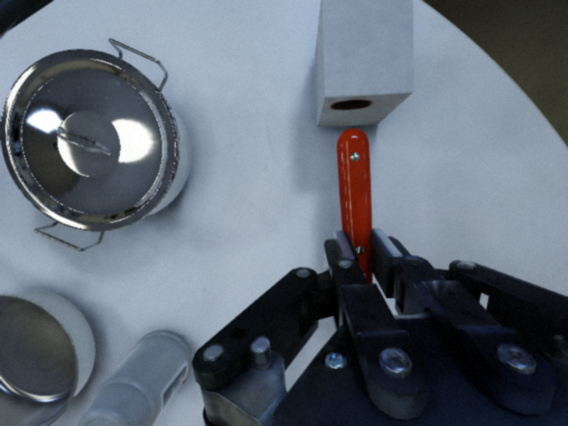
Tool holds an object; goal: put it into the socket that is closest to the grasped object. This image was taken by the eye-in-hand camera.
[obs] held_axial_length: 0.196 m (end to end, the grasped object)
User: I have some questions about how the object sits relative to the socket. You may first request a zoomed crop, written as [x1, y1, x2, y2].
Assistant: [310, 60, 490, 240]
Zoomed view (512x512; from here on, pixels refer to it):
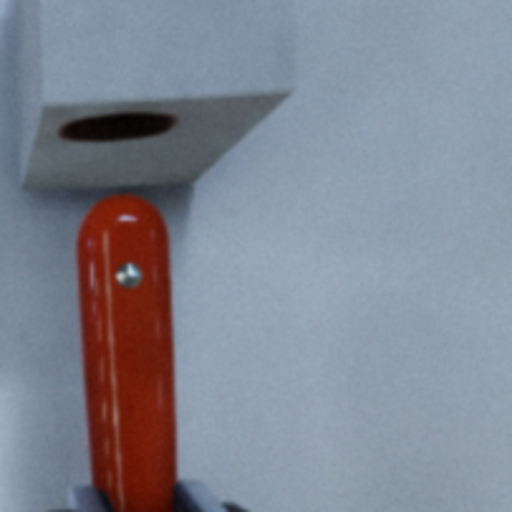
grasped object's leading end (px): (118, 195)
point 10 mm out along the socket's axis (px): (118, 181)
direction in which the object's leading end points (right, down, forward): [-0.05, -1.00, -0.01]
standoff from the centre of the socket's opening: 12 mm
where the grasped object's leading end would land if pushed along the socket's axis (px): (117, 132)

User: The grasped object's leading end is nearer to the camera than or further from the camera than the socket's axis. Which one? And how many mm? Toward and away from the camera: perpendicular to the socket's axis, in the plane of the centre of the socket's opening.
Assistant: 3 mm further

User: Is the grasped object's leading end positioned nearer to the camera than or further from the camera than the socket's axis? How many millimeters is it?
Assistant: 3 mm further
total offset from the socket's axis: 3 mm
